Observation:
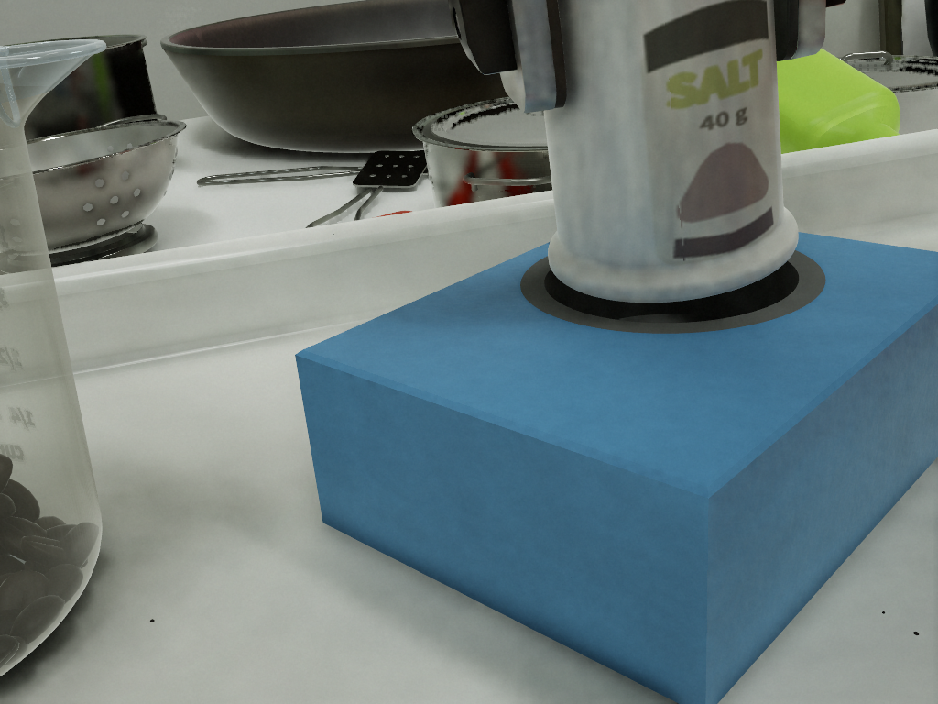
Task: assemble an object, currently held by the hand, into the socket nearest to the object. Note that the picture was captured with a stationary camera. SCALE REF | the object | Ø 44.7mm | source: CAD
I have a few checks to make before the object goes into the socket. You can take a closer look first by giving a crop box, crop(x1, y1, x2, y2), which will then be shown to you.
crop(420, 0, 930, 510)
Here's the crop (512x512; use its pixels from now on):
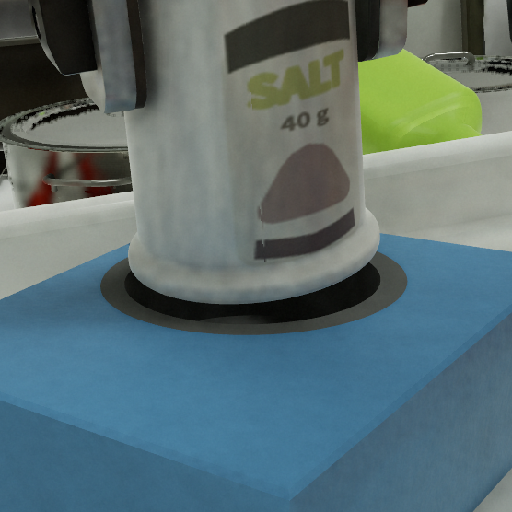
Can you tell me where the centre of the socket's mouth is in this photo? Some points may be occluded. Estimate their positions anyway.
(249, 277)
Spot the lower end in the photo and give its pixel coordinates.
(251, 250)
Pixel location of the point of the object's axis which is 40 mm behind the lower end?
(232, 27)
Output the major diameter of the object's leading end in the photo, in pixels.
251 px
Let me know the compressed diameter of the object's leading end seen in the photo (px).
99 px
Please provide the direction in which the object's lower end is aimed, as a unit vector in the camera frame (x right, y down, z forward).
[0.17, 0.87, 0.47]
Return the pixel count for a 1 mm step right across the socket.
5.5
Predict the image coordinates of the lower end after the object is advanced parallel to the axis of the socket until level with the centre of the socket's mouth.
(251, 278)
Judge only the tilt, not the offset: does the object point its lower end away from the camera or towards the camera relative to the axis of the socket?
away
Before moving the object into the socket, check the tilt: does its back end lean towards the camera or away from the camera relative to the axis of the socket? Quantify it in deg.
towards, 5.7 deg
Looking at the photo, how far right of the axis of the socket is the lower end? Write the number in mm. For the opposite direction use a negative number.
0.4
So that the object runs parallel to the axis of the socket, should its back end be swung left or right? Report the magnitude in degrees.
right, 4.1 deg
